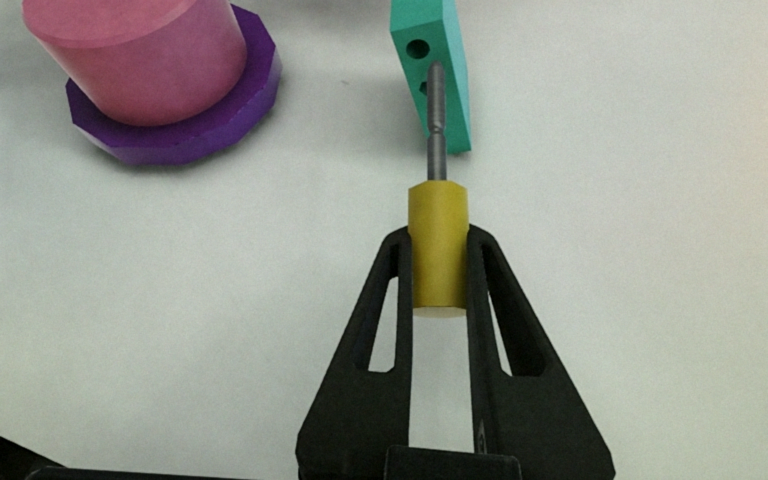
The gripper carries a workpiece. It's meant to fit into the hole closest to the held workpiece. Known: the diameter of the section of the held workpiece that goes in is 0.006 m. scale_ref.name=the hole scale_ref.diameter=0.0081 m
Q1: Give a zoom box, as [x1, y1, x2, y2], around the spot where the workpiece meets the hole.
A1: [360, 10, 490, 140]
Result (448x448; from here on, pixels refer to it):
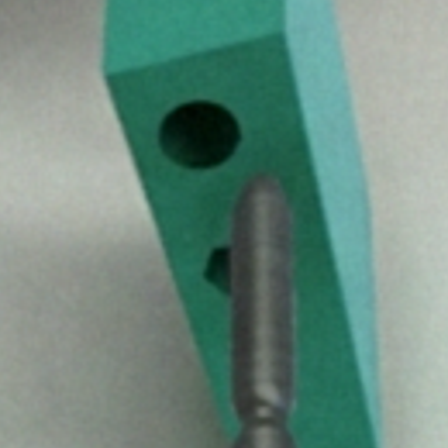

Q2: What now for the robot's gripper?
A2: Swing the workpiece's tail end 7 deg to the near side, pivoting on its leading end. Shift the workpiece 6.0 mm left. Then push it straight in.

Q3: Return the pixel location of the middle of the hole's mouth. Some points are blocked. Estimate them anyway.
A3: (199, 136)

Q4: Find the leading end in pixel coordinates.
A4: (261, 184)

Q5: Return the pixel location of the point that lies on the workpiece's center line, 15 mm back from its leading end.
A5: (262, 314)

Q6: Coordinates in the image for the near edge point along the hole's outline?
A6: (198, 100)

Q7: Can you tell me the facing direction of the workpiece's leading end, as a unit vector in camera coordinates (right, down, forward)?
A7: [0.03, -0.94, 0.33]

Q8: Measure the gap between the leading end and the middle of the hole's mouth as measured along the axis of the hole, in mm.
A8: 7.2

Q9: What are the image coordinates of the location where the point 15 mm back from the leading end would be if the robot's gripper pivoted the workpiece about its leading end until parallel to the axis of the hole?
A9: (262, 300)

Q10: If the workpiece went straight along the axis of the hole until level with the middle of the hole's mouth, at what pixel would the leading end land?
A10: (260, 132)
